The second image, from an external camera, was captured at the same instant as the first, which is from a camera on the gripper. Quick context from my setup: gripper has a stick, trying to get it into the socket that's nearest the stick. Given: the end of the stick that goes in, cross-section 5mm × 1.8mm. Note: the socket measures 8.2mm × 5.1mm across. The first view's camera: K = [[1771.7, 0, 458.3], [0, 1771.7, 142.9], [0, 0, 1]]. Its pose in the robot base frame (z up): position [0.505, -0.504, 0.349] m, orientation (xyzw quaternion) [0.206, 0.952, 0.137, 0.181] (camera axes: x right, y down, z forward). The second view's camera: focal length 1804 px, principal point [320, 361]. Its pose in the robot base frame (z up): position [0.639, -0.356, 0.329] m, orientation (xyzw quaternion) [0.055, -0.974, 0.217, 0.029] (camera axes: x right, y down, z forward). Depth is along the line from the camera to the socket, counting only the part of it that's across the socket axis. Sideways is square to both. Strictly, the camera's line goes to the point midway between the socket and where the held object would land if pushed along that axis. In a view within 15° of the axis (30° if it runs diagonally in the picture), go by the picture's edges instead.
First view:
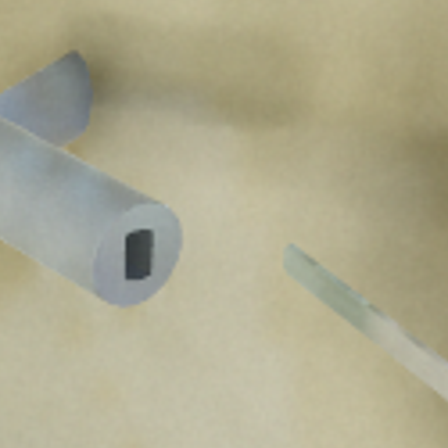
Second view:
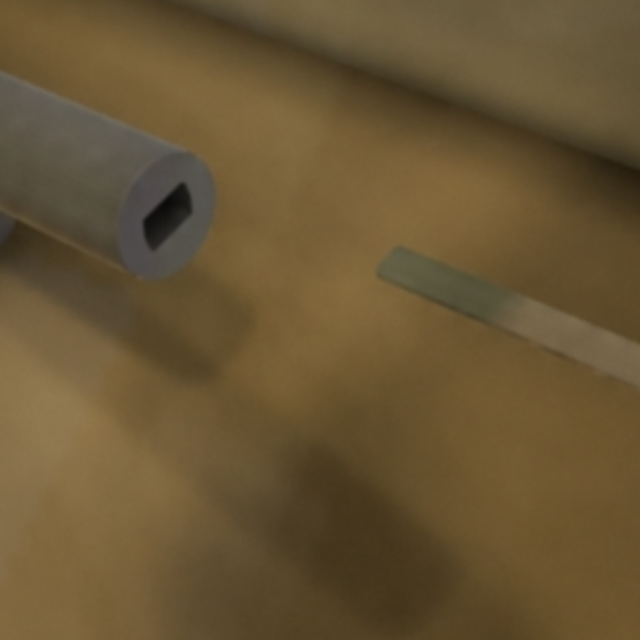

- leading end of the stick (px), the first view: [287, 256]
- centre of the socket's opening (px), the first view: [138, 255]
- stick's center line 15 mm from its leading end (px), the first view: [356, 308]
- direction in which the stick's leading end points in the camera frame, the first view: [-0.66, -0.41, 0.63]
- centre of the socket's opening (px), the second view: [167, 216]
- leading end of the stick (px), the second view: [386, 261]
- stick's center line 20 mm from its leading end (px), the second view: [512, 318]
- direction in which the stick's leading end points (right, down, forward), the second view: [-0.66, -0.35, 0.67]
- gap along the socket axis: 26 mm
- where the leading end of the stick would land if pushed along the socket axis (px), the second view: [226, 191]
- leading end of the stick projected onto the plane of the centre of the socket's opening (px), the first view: [162, 191]
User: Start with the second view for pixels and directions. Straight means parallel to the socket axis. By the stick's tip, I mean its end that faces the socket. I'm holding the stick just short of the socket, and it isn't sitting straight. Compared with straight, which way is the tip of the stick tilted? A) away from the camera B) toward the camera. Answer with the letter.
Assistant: A
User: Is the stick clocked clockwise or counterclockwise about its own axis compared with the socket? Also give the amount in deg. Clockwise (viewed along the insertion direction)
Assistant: 7 degrees counterclockwise
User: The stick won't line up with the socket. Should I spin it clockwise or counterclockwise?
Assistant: Spin it 7° clockwise.
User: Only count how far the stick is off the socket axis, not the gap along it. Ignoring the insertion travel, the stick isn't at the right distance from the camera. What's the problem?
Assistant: It's too far from the camera.
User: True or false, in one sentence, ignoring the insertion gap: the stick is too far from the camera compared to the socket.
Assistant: True, it is too far from the camera.
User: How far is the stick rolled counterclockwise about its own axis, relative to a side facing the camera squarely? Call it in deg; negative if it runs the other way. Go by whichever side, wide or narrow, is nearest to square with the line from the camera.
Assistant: -24
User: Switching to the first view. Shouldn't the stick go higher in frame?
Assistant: No
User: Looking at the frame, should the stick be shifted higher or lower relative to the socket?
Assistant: Lower
